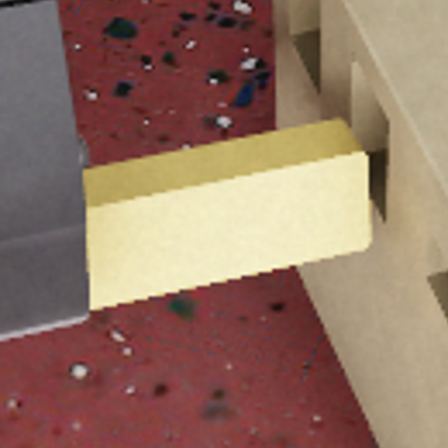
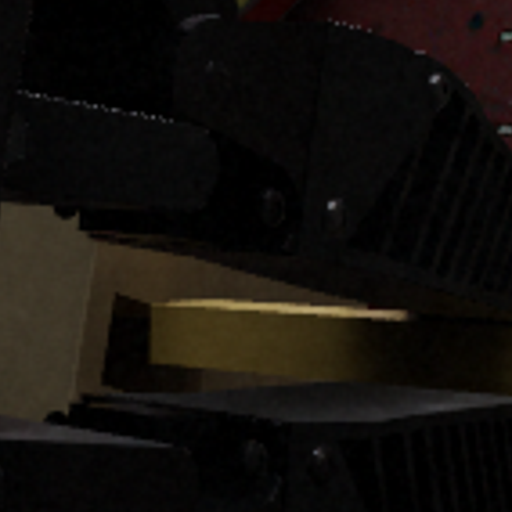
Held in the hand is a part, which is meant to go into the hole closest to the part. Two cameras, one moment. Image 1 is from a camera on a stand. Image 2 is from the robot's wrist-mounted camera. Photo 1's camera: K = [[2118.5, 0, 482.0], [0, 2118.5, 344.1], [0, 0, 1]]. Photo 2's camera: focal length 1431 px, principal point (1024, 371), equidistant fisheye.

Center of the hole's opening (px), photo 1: (369, 139)
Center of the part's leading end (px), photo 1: (357, 182)
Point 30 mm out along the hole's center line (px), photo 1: (137, 198)
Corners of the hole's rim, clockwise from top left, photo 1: (351, 49), (389, 121), (386, 227), (350, 156)
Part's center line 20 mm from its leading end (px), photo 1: (203, 215)
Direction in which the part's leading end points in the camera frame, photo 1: [0.93, -0.22, 0.30]
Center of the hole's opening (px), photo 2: (149, 351)
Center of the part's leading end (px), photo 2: (180, 330)
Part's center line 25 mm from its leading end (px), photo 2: (306, 340)
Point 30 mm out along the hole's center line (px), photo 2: (306, 361)
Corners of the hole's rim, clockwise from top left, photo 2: (114, 292), (195, 319), (183, 405), (100, 385)
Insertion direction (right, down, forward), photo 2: [-0.99, -0.05, 0.13]
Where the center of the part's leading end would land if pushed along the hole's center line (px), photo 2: (166, 329)
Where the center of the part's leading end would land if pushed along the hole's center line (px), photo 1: (379, 177)
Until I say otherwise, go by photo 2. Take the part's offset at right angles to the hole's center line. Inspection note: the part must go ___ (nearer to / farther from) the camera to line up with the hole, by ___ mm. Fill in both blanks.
Nearer to, 3.6 mm
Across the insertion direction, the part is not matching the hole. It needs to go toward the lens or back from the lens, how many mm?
Toward the lens, 3.6 mm.
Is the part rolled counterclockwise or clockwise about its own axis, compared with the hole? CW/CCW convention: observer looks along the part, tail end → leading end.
Counterclockwise
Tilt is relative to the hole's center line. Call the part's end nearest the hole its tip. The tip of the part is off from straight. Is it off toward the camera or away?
away
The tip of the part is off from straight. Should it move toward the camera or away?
toward
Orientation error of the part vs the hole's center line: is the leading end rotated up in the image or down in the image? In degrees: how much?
1 degree up
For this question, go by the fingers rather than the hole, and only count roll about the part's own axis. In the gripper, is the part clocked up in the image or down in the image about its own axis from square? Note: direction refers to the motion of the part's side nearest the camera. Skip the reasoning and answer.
Down
